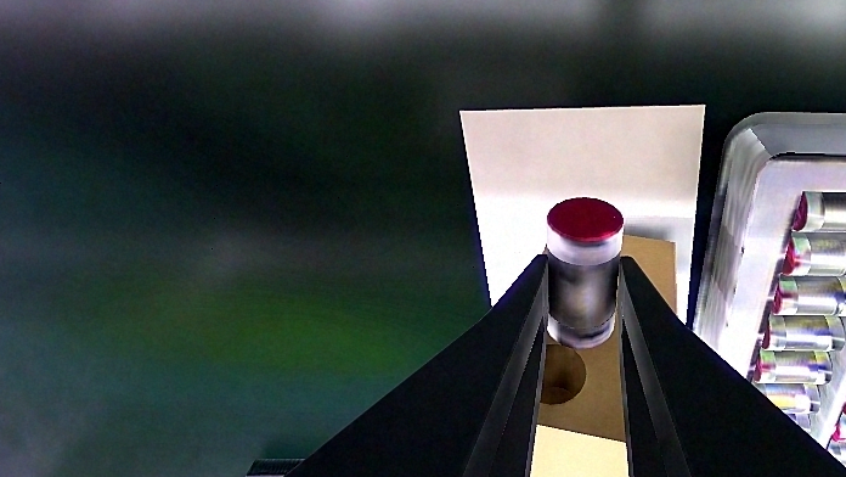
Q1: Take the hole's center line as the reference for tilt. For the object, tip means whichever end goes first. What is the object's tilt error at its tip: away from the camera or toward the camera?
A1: The tip is off by 3° toward the camera.
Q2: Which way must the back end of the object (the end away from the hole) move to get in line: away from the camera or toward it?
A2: Toward it
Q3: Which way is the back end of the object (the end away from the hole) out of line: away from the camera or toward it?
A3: Away from the camera
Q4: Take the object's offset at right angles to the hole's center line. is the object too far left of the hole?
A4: no
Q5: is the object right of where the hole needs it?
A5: yes
